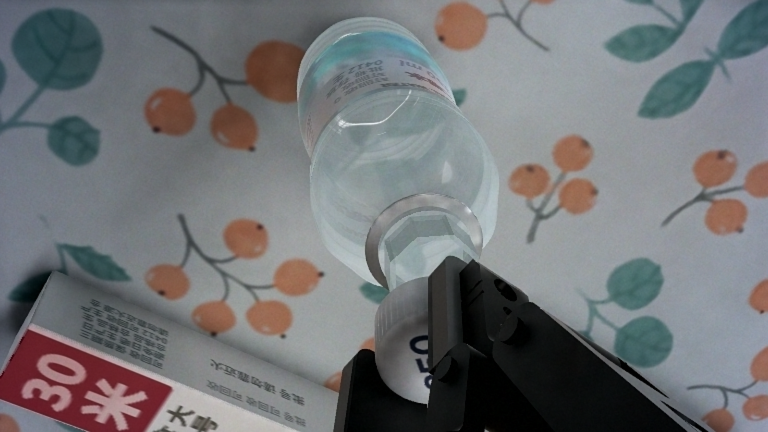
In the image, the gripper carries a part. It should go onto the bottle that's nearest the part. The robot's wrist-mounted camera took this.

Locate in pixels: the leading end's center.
(432, 323)
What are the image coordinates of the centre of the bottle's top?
(434, 275)
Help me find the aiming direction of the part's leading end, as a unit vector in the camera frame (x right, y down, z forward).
[-0.03, -0.49, 0.87]
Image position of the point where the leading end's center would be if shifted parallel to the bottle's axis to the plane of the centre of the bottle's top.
(428, 311)
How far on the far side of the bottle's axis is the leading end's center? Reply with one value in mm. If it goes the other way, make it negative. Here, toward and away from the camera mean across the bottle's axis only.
10.0
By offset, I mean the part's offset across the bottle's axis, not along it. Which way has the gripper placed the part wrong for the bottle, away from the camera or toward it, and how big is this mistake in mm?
Away from the camera, 10.0 mm.
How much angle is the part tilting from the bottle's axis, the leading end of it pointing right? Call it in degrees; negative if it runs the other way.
6
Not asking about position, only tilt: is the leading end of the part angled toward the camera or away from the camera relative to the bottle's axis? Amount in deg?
0°
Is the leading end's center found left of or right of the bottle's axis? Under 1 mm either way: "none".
Left
